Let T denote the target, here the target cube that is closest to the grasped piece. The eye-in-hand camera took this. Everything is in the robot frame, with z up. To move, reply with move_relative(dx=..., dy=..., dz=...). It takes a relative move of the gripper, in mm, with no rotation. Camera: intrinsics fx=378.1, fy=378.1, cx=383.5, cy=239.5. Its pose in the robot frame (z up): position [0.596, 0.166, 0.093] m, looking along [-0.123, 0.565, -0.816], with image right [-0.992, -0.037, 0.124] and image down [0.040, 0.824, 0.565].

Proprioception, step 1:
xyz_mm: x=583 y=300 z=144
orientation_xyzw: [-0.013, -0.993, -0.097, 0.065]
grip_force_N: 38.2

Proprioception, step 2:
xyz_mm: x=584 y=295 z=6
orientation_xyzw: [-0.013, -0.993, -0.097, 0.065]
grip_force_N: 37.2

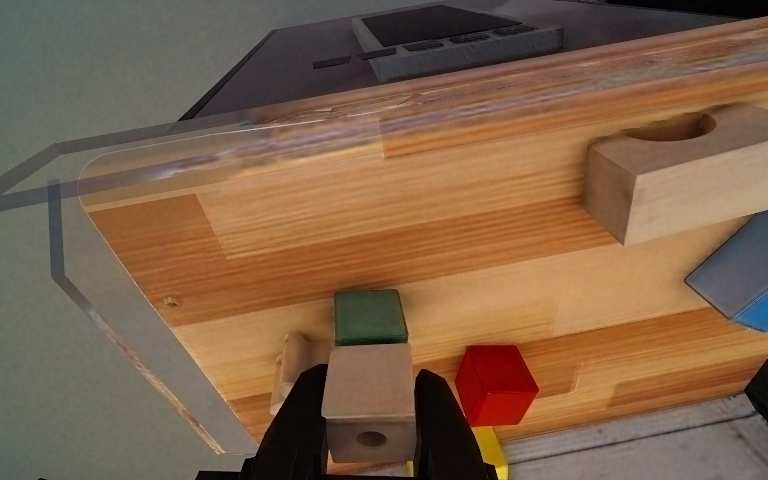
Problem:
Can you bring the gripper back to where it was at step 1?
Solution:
move_relative(dx=-1, dy=5, dz=138)
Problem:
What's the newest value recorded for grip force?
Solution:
37.2 N
